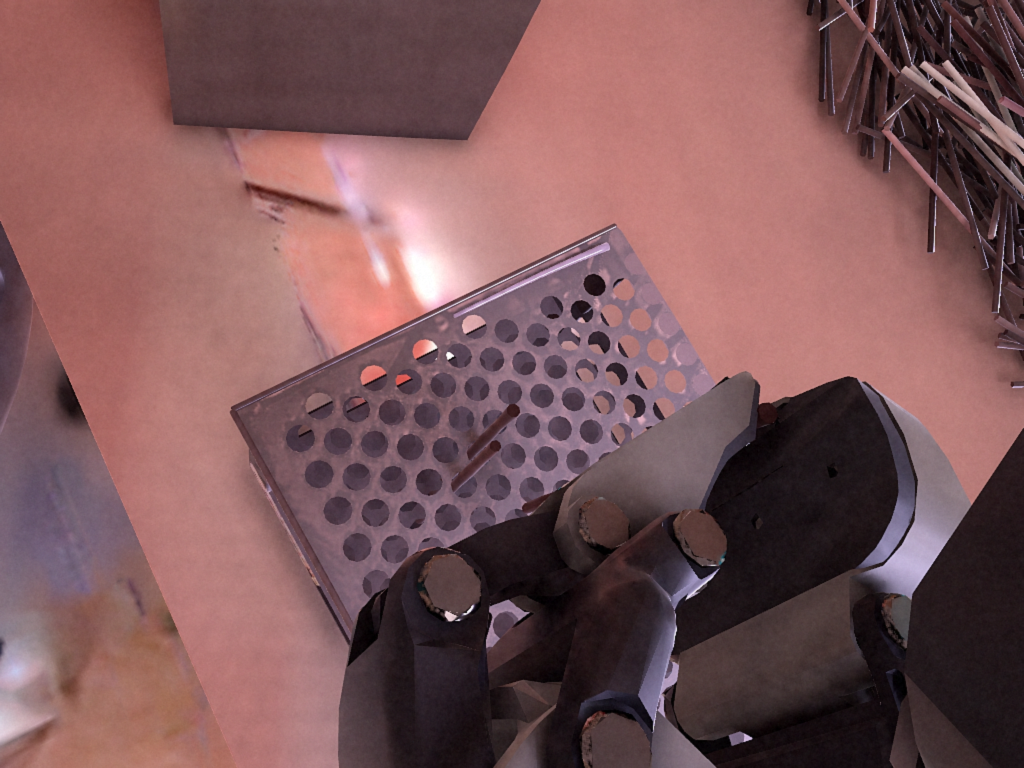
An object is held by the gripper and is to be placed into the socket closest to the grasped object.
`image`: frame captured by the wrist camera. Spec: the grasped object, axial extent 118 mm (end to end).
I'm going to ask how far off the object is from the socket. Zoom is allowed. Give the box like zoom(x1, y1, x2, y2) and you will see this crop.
zoom(470, 490, 570, 590)
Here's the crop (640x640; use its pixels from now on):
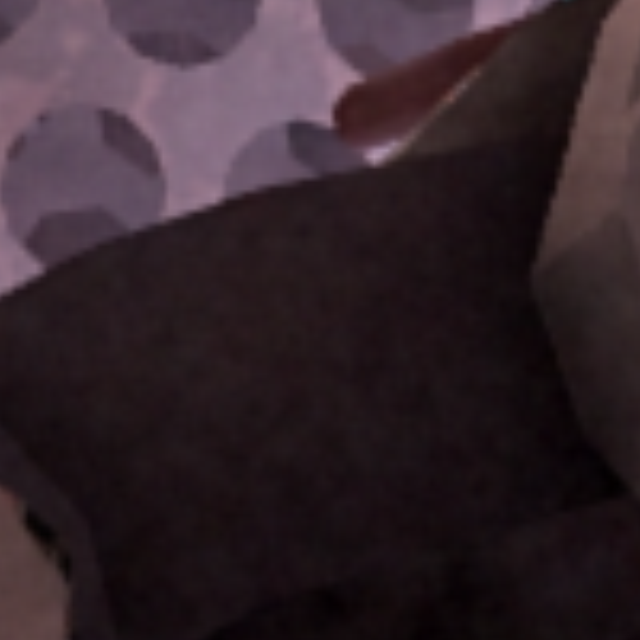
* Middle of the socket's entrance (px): (302, 206)
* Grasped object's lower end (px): (365, 118)
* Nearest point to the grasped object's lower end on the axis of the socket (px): (375, 180)
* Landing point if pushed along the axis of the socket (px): (293, 147)
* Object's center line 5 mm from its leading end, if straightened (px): (399, 105)

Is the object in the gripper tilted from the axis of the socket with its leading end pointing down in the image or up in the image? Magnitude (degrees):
0 deg
